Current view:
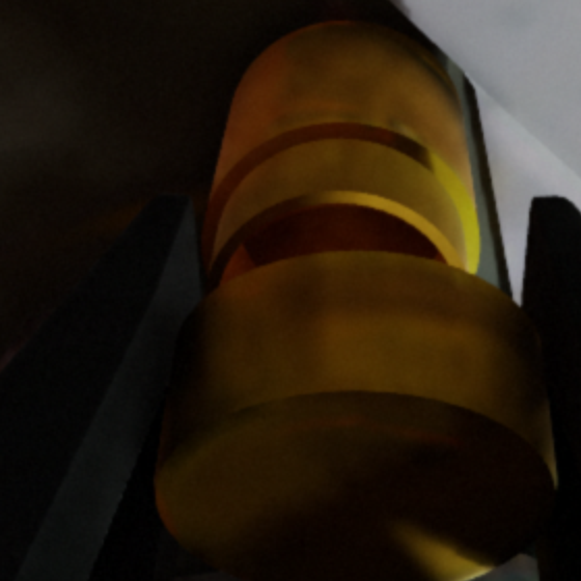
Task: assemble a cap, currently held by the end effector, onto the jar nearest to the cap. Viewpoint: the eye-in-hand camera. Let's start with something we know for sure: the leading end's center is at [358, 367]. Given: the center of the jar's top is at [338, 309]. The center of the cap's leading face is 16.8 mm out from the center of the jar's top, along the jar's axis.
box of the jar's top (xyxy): [203, 191, 471, 421]
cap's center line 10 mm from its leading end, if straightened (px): [356, 460]
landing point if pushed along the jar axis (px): [361, 246]
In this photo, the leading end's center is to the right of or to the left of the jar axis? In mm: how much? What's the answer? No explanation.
right, 2 mm
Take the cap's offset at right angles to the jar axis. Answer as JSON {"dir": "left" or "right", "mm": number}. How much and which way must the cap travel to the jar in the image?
{"dir": "left", "mm": 2}
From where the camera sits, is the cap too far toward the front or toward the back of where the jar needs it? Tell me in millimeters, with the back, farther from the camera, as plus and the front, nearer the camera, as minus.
-7 mm
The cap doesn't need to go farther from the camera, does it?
Yes, it does.
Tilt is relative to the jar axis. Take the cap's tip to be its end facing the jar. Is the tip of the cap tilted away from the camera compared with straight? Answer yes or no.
no
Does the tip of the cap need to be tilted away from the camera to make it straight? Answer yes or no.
yes
